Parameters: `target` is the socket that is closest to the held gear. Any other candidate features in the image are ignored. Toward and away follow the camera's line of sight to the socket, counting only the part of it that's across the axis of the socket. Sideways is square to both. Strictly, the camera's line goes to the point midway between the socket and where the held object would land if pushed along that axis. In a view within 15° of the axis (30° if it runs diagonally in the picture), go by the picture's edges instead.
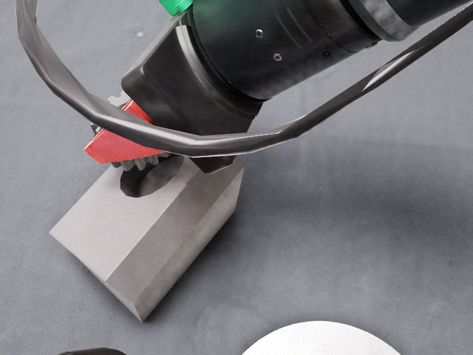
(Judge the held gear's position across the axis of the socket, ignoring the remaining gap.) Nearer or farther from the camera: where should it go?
nearer
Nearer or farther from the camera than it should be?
farther
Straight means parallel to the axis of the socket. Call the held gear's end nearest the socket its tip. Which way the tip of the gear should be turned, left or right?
It should be turned to the right.
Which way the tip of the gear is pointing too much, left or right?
It points too much to the left.
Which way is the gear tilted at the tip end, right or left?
Left
